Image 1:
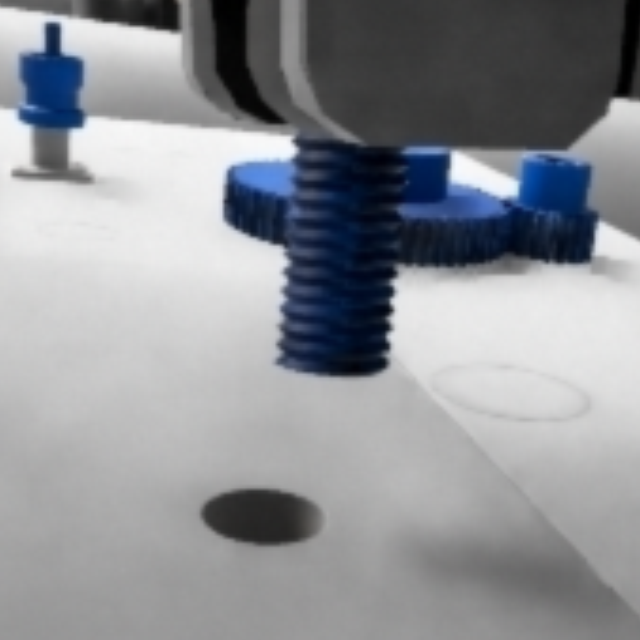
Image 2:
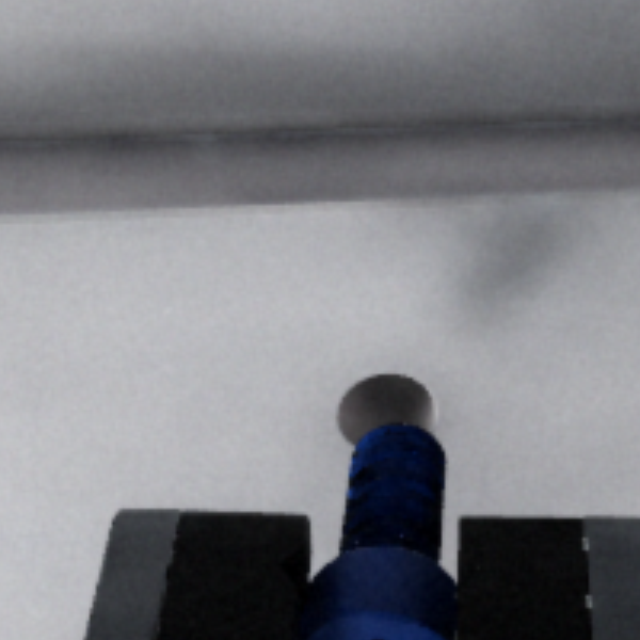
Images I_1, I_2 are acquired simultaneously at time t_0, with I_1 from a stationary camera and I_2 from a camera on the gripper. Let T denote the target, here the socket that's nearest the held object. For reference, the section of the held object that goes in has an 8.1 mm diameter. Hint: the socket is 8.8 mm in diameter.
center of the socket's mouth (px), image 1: x=265, y=514
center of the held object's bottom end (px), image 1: x=332, y=365
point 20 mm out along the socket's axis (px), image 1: x=287, y=253
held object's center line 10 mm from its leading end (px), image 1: x=344, y=226
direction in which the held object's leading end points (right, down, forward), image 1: [-0.12, 0.97, 0.23]
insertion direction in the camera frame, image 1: [-0.14, 0.93, 0.35]
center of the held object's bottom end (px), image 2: x=398, y=458
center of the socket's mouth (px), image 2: x=387, y=415
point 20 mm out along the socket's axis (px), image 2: x=403, y=551
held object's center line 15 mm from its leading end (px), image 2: x=388, y=566
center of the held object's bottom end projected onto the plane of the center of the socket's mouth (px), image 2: x=389, y=381
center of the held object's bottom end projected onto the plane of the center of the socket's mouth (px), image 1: x=316, y=513
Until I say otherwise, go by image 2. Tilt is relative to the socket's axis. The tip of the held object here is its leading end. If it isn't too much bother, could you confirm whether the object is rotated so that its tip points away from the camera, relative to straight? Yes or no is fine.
Yes
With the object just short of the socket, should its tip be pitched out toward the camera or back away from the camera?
Out toward the camera
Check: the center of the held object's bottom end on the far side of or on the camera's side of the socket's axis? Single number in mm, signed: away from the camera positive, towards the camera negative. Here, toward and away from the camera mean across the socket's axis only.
-4
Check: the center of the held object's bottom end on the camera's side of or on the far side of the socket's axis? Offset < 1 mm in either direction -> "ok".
camera's side
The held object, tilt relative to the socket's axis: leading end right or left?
right
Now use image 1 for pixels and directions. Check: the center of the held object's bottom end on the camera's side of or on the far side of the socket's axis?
far side
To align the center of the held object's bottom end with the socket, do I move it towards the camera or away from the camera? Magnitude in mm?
1 mm towards
